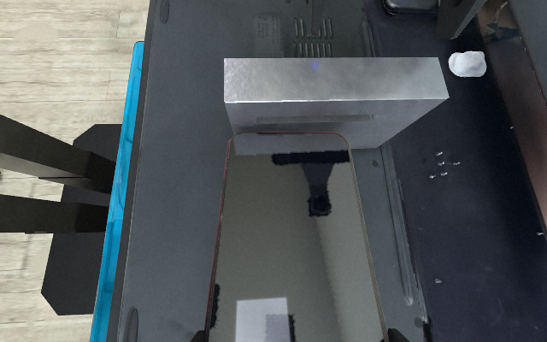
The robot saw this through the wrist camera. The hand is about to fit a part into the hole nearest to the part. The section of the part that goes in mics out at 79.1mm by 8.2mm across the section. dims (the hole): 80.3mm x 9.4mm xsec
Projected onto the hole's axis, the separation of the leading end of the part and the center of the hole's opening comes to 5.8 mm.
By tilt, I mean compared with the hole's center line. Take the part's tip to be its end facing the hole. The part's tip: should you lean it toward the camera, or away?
toward
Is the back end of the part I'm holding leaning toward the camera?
Yes.
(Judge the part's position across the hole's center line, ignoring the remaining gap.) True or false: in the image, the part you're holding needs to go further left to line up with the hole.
False
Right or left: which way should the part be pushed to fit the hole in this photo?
It should be pushed to the right.
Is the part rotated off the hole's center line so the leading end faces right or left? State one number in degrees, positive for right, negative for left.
-1
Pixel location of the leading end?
[288, 133]
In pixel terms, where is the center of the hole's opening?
[316, 119]
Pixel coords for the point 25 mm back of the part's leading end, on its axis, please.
[290, 165]
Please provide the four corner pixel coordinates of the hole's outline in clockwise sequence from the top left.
[254, 117], [380, 114], [373, 121], [255, 124]
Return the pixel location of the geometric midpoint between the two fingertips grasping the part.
[296, 338]
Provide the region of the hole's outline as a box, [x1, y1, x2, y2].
[254, 114, 380, 124]
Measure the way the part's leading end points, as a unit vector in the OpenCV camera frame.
[-0.02, -0.88, 0.47]
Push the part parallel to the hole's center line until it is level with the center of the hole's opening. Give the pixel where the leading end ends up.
[287, 125]
